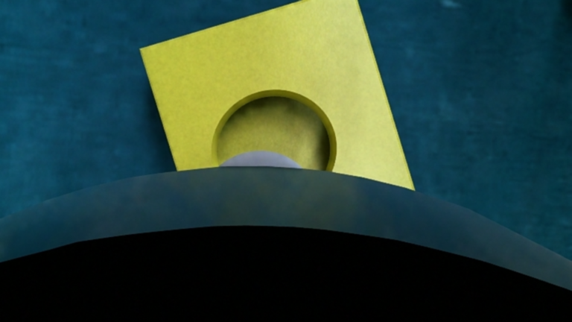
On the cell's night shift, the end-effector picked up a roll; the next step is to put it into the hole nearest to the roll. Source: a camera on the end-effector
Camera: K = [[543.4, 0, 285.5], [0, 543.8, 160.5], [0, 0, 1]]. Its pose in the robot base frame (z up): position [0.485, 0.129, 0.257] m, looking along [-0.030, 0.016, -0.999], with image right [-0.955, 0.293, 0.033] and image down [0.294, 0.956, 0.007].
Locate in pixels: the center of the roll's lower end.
(258, 206)
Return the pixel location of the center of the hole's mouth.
(274, 149)
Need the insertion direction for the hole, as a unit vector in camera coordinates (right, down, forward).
[-0.03, -0.01, 1.00]
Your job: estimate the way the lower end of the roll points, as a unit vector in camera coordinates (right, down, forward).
[-0.05, -0.10, 0.99]
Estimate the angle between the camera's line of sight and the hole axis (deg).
1.0 degrees
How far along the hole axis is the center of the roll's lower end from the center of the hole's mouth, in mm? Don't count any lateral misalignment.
Hard to tell from nearly end-on: probably 0 to 11 mm. A side view would help.
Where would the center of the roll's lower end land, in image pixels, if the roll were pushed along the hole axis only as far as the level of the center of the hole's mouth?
(258, 205)
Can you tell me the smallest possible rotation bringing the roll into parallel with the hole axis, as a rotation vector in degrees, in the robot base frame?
[5, -1, 0]
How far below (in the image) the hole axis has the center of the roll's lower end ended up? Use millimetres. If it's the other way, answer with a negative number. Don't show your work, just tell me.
+23
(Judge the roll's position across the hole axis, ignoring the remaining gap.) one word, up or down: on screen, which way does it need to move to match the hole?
up
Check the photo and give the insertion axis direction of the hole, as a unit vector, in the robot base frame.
[0.00, 0.00, -1.00]
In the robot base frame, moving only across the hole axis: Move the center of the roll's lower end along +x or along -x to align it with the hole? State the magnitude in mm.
-x, 13 mm
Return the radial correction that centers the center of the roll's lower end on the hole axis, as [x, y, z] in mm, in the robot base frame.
[-12.9, -20.1, 0.0]
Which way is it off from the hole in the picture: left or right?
Left
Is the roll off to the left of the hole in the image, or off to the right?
It's off to the left.
